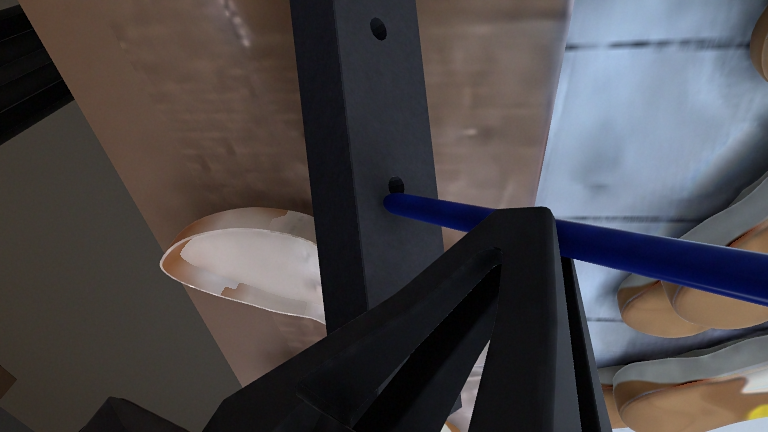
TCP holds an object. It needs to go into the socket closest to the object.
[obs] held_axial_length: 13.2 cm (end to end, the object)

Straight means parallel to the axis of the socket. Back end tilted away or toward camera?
toward
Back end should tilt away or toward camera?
away
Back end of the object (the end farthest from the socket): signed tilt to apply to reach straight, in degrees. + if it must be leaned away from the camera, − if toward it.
13°
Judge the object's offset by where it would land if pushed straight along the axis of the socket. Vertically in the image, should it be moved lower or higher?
Higher
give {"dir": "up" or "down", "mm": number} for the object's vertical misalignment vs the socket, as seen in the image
{"dir": "down", "mm": 5.2}
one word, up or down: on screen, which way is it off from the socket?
down
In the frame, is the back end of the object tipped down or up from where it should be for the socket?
down
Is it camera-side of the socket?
Yes.
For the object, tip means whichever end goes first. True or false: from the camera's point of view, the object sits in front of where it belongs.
True
